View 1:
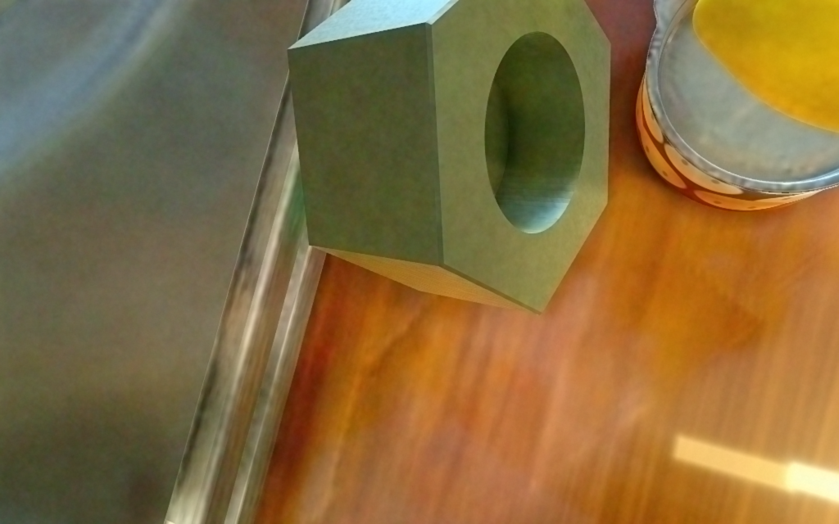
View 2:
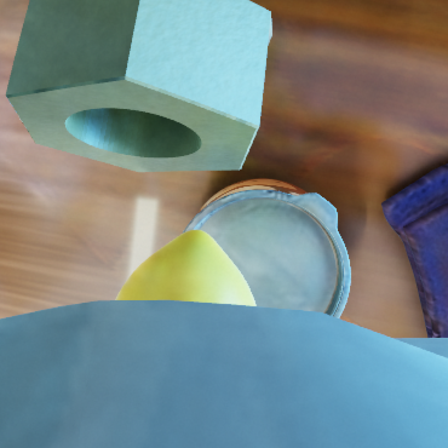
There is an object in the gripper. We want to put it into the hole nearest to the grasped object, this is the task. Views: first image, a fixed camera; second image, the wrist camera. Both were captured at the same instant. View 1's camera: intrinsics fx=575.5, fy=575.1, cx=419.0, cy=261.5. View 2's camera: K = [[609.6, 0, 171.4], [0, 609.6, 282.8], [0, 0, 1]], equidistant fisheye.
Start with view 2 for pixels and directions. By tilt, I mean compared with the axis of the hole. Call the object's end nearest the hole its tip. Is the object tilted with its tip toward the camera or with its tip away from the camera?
It's tilted 2.1° with its tip toward the camera.
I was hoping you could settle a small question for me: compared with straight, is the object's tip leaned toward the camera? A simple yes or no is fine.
Yes
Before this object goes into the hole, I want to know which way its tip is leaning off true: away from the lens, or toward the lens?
Toward the lens
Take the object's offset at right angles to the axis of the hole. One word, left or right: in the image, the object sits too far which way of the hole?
right
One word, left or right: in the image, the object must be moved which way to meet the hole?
left
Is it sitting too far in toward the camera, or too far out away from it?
Too far in toward the camera
